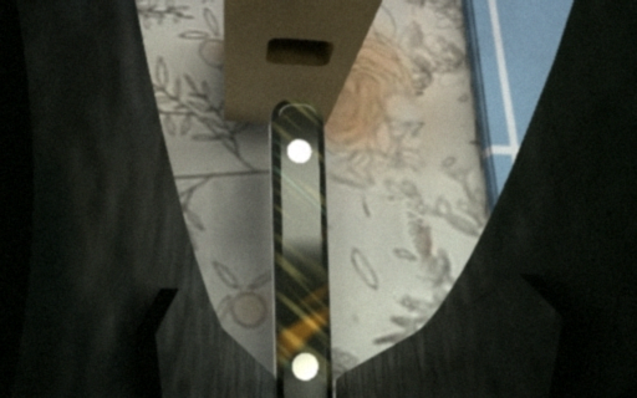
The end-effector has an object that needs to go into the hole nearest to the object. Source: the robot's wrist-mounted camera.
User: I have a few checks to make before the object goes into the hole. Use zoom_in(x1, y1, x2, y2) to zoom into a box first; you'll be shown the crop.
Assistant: zoom_in(80, 0, 420, 340)
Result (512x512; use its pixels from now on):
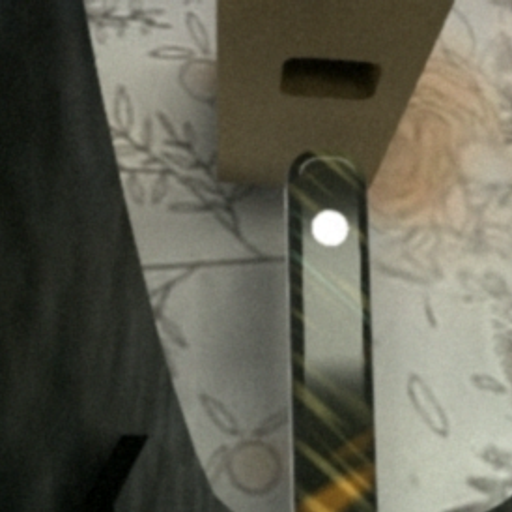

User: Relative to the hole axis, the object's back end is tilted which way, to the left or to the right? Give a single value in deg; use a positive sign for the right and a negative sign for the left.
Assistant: 0.5

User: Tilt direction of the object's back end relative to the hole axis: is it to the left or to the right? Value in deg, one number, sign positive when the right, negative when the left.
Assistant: 0.5

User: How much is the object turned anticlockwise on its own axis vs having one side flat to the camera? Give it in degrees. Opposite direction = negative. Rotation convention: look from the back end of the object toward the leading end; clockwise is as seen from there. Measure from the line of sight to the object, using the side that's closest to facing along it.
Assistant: -7.0

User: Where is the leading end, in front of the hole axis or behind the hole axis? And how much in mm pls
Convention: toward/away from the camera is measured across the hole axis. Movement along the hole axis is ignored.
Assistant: Behind, 7 mm

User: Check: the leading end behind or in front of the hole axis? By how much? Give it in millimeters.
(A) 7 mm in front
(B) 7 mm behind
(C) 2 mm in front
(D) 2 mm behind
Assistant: B

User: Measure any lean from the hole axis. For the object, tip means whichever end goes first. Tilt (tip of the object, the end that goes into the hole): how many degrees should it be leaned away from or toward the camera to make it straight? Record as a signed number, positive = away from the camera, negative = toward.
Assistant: 3.7°

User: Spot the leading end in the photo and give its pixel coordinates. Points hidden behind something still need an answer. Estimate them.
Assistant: (324, 156)

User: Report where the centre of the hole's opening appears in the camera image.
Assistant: (330, 79)

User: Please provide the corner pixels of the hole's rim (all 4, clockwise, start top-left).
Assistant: (284, 55), (385, 63), (371, 101), (278, 95)

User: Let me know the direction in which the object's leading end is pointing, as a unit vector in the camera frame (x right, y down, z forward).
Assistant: [-0.03, -0.98, 0.20]

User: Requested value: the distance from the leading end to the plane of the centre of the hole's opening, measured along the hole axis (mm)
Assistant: 9 mm

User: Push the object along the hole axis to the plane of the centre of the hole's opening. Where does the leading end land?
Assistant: (323, 103)
